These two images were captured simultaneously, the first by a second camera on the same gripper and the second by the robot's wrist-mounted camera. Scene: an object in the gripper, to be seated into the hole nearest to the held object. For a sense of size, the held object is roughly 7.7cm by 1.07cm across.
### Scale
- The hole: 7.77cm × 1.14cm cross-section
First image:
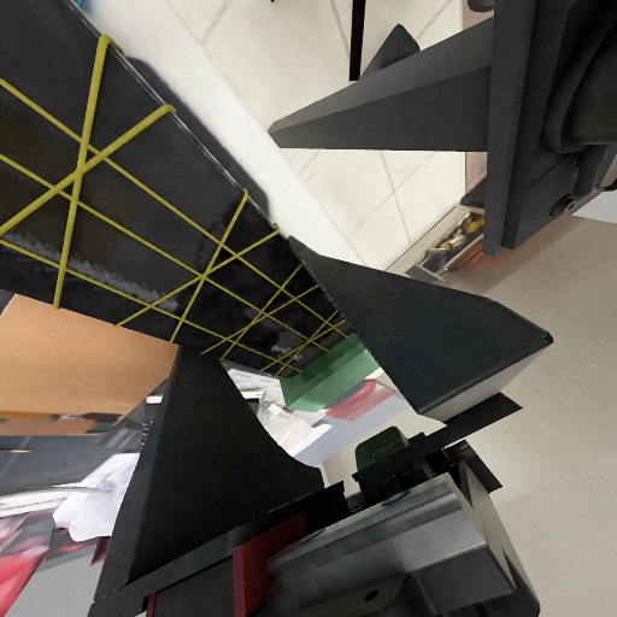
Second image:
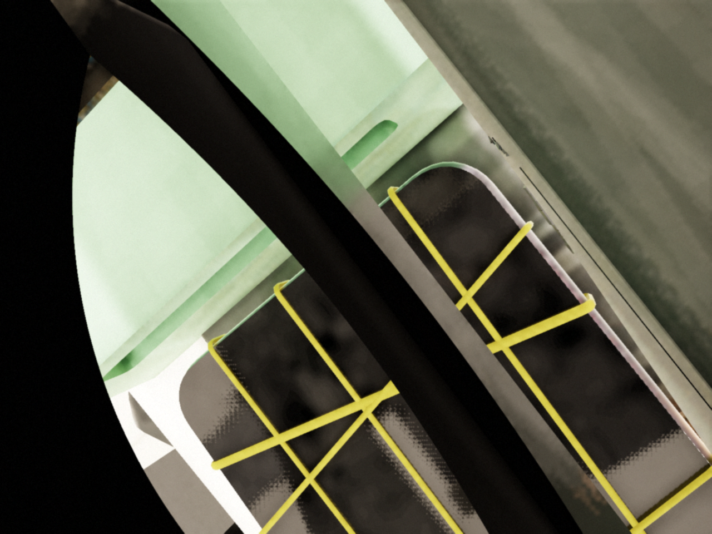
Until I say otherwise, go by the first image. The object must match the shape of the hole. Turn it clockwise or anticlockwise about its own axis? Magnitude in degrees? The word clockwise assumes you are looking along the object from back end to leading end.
anticlockwise, 1°

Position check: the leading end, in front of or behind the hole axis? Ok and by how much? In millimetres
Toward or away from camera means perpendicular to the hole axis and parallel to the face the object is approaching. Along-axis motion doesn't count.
behind, 6.4 mm

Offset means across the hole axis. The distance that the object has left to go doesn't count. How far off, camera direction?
6.4 mm too far from the camera.

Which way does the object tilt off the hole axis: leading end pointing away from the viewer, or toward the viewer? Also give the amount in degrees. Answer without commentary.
0°

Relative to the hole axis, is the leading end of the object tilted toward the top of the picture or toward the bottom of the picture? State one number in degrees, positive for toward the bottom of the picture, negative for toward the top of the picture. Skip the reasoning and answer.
0

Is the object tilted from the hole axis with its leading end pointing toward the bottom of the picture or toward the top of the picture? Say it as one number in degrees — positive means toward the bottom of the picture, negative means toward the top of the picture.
0

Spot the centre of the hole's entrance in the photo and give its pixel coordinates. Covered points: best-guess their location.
(337, 351)

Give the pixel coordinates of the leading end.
(323, 350)

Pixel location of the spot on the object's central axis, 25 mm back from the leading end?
(305, 339)

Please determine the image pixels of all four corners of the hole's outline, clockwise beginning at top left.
(299, 372), (372, 316), (381, 326), (304, 384)

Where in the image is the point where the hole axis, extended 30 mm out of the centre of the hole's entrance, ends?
(316, 338)

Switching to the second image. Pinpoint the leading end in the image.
(296, 269)

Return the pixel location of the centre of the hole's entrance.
(238, 263)

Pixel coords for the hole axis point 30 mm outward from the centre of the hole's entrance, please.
(335, 392)

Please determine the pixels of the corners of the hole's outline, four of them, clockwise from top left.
(93, 386), (383, 117), (401, 125), (130, 370)

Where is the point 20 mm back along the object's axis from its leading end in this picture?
(361, 355)

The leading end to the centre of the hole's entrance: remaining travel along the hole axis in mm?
7.6 mm

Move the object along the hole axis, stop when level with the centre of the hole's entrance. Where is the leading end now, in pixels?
(272, 238)

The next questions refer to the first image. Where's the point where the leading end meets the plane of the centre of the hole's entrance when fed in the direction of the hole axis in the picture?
(328, 353)

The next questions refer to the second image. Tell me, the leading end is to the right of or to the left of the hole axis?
right

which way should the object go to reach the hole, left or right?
left
